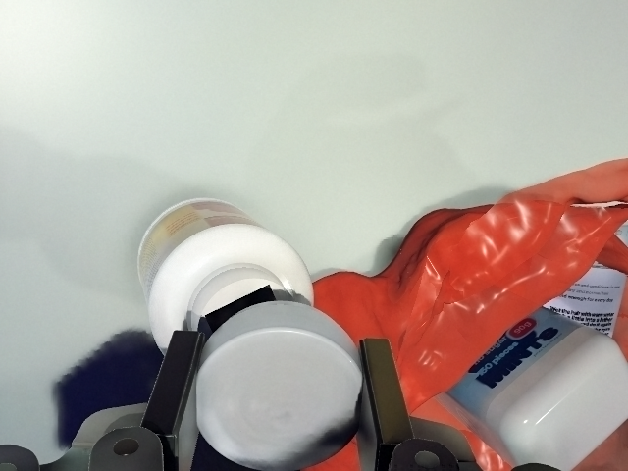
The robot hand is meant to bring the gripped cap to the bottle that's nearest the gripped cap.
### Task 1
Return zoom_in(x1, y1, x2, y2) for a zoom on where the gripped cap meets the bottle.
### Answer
zoom_in(120, 190, 380, 450)
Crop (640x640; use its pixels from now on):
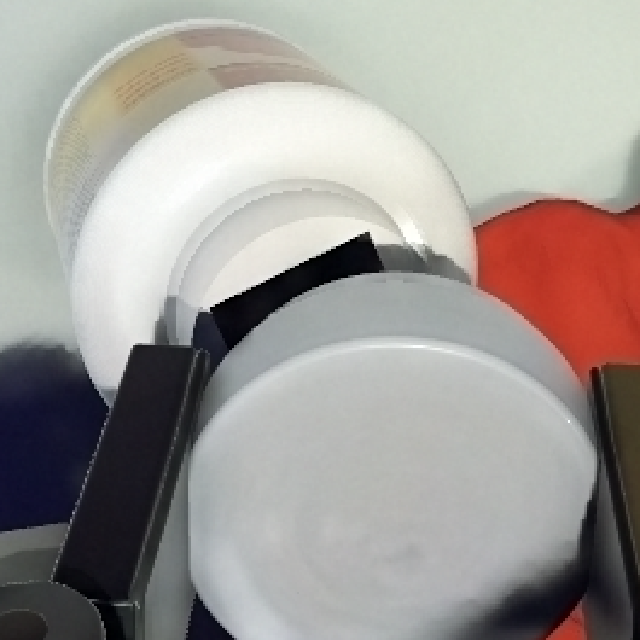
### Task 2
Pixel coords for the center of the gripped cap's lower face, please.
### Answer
(395, 429)
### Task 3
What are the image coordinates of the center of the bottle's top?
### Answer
(322, 342)
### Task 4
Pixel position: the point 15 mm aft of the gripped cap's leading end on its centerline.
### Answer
(393, 524)
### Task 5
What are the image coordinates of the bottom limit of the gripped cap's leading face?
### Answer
(397, 574)
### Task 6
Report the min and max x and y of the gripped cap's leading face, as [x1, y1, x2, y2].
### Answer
[216, 272, 573, 573]
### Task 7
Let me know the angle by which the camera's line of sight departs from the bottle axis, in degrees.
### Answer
24 deg
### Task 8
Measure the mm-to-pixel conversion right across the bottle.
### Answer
8.1
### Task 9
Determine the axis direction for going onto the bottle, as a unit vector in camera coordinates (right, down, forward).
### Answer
[-0.33, -0.20, 0.92]
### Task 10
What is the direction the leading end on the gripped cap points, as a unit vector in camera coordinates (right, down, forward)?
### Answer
[-0.04, -0.38, 0.92]
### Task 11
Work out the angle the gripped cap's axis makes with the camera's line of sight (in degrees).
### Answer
34 deg
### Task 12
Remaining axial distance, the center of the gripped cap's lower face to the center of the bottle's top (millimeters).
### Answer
33 mm
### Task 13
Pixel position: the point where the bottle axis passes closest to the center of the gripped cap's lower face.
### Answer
(397, 451)
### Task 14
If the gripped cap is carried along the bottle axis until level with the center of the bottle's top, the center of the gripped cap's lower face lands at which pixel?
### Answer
(320, 324)
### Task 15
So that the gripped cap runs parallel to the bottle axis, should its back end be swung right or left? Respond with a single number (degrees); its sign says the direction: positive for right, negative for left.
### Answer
16
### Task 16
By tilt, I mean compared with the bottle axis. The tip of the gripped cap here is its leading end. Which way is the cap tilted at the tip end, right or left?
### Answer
Right
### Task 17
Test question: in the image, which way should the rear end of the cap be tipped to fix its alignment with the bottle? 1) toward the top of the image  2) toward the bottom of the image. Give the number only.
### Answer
1
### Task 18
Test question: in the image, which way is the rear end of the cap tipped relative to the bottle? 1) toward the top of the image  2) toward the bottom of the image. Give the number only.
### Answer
2
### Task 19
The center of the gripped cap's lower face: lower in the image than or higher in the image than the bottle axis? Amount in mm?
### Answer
Higher, 2 mm
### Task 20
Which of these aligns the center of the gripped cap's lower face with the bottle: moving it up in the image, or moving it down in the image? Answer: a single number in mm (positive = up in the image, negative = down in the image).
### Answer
-2
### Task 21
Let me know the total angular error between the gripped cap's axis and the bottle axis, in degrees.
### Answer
20 deg
